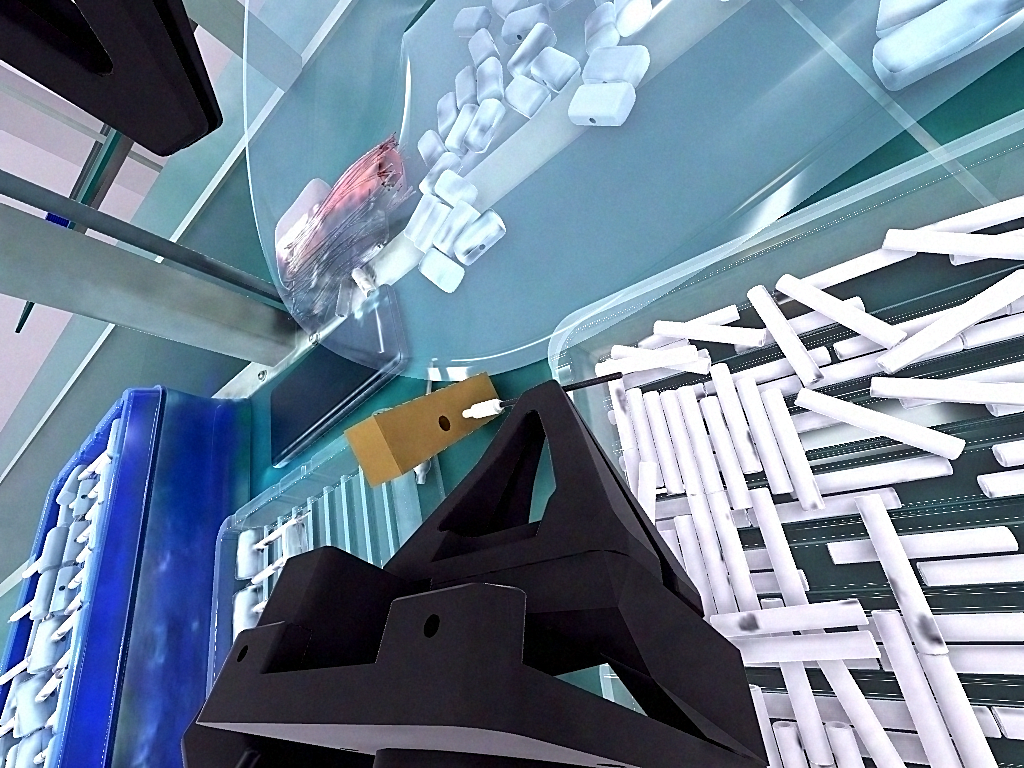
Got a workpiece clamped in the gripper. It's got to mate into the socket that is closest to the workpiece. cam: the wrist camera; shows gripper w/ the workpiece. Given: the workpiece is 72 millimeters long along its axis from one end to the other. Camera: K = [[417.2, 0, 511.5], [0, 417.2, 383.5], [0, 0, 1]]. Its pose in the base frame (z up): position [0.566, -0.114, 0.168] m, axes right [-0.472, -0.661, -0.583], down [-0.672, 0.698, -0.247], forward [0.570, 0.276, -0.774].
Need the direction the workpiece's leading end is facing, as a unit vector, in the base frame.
[0.56, 0.82, -0.09]
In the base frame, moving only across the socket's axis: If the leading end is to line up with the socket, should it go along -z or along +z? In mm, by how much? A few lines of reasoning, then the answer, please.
Move toward the bottom of the picture ≈ 0.0 mm, along [-0.82, 0.35, -0.45]
Move to the far side ≈ -5.9 mm, along [0.42, -0.18, -0.89]
z: 0.0 × -0.45 + -5.9 × -0.89 = 5.3 mm
Answer: 5.3 mm +z
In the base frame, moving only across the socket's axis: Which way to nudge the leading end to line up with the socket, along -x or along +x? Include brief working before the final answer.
Move toward the bottom of the picture ≈ 0.0 mm, along [-0.82, 0.35, -0.45]
Move to the far side ≈ -5.9 mm, along [0.42, -0.18, -0.89]
x: 0.0 × -0.82 + -5.9 × 0.42 = -2.5 mm
Answer: -x
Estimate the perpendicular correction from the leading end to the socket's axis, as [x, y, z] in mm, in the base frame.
[-2.4, 1.0, 5.3]
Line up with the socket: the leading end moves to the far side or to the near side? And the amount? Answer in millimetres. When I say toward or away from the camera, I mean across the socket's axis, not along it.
5.9 mm to the near side
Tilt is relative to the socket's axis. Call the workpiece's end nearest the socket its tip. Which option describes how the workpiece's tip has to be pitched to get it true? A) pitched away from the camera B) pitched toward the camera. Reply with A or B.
B
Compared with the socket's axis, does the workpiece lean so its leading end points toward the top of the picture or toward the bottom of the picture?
Up
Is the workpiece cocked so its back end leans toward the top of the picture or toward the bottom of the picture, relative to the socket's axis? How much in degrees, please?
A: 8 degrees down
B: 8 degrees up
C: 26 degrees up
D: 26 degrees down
A
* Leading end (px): (464, 414)
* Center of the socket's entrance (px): (444, 423)
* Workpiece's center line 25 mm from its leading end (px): (509, 402)
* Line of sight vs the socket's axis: 51 degrees
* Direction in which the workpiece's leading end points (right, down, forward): [-0.76, 0.22, 0.62]
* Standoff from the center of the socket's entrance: 6.9 mm
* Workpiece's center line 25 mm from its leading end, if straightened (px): (511, 392)
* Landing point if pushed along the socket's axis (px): (452, 419)
